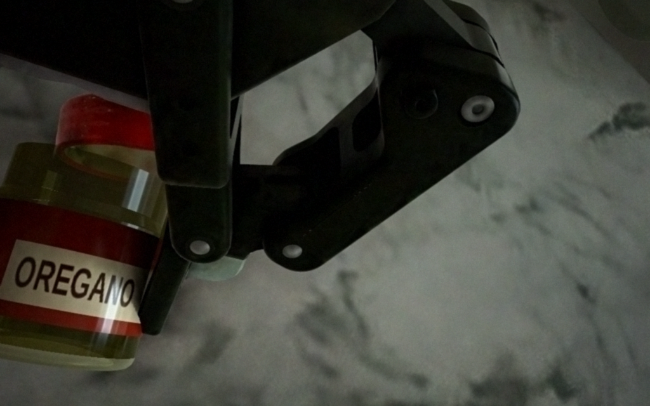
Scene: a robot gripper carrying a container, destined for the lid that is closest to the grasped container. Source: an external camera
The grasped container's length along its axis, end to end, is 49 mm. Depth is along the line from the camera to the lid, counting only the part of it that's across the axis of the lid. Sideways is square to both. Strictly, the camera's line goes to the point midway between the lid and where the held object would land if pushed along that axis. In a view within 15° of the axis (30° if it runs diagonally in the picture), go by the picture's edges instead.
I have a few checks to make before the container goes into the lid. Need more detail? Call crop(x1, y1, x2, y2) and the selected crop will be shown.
crop(0, 16, 390, 406)
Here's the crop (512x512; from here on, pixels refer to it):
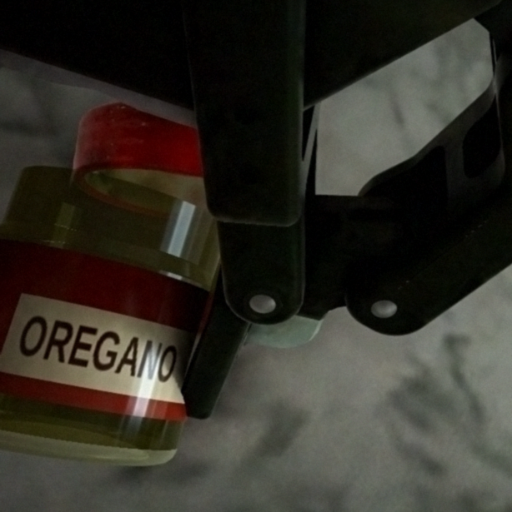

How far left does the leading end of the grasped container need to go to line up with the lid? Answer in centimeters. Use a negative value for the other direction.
-1.06

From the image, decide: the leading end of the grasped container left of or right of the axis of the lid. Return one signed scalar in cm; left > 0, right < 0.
+1.06

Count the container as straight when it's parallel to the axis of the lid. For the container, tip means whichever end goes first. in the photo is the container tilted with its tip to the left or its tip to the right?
right

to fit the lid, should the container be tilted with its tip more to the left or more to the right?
left
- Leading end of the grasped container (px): (128, 204)
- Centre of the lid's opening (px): (183, 199)
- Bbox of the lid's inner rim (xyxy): [79, 168, 280, 223]
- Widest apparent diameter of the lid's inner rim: 204 px
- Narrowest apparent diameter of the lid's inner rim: 47 px
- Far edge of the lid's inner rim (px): (177, 219)
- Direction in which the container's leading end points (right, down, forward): [0.18, -0.95, 0.25]
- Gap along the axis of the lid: 0.33 cm
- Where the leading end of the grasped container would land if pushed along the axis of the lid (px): (130, 189)
